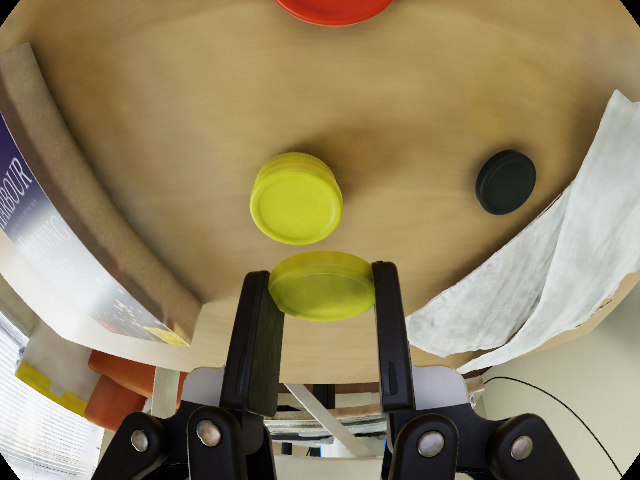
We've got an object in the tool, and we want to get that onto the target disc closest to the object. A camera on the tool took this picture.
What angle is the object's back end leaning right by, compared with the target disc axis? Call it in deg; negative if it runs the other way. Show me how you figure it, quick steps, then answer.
Leading end at (323, 282)
10 mm back along its center line: (323, 313)
If it were straight, that would be at (324, 311)
The difference has a component of 0.0 px left
At about 3.71 px/mm, that's 0.0 / 3.71 = 0.0 mm
Its back end leans asin(0.0 / 10) = 0° that way
So: 0

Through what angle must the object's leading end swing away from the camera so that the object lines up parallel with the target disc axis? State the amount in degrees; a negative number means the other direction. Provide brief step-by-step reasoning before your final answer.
Leading end at (323, 282)
10 mm back along its center line: (323, 313)
If it were straight, that would be at (324, 311)
The difference has a component of 2.3 px farther from the camera
At about 1.96 px/mm, that's 2.3 / 1.96 = 1.2 mm
Its back end leans asin(1.2 / 10) = 7° that way, so its leading end points closer to the camera
So: 7

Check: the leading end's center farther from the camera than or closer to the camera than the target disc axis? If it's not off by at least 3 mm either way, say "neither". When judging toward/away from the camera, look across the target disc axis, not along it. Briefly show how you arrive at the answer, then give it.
Leading end at (323, 282), target disc at (295, 211)
Gap along the axis ≈ 23.3 mm
Pushed straight on, it lands at (323, 230)
Its miss has a component of 17.5 px farther from the camera
Scale that way ≈ 2.28 px/mm
Offset = 17.5 / 2.28 = 7.7 mm
So: farther

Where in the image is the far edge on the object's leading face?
(320, 307)

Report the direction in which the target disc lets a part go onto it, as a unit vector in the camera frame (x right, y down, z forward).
[0.00, -0.67, 0.74]
